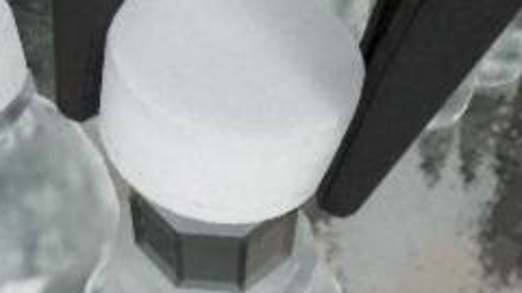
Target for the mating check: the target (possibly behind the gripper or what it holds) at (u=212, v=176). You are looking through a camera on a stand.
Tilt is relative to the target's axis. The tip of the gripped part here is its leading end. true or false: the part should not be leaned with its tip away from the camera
true
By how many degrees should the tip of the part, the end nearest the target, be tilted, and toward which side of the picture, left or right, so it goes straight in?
9.8° to the right
